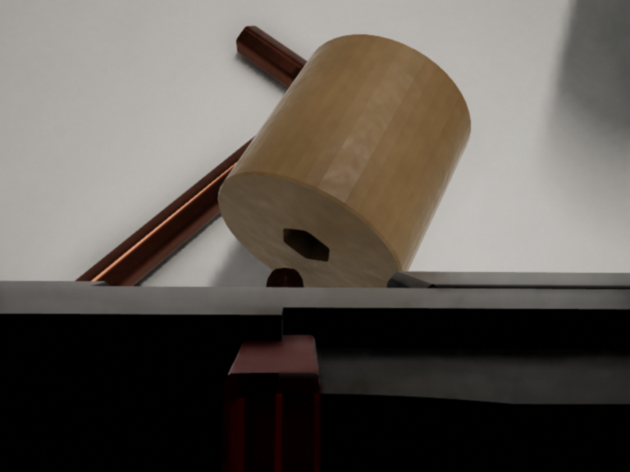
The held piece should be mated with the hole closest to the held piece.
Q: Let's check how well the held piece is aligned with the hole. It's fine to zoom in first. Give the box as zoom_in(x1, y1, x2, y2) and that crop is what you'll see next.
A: zoom_in(240, 200, 360, 320)
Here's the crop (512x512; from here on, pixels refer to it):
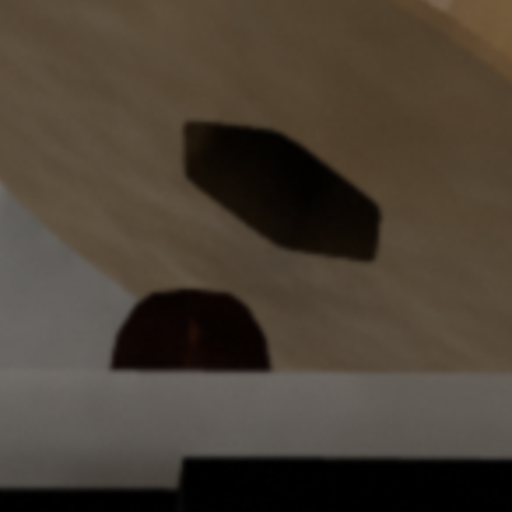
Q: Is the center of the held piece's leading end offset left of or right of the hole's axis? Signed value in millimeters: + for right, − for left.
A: -1
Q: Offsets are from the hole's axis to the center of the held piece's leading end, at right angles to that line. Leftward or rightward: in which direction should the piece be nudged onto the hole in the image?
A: Rightward
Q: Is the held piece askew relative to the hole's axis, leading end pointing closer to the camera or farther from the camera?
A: Closer
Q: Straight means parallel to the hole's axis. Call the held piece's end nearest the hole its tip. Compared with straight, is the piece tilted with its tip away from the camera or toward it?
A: It's tilted with its tip toward the camera.
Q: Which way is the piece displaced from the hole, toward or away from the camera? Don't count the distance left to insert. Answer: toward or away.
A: away
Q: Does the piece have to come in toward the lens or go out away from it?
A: in
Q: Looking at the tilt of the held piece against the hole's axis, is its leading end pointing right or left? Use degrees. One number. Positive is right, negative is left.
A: -28.1
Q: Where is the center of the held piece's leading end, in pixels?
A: [192, 297]
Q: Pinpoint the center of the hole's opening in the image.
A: [280, 192]
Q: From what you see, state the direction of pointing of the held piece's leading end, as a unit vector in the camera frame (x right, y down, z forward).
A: [0.01, -0.96, 0.26]
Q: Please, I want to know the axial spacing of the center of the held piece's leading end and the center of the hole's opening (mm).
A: 5 mm
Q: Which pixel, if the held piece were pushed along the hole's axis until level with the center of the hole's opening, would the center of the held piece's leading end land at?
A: [242, 212]
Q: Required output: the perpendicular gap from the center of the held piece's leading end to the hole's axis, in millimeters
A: 4 mm
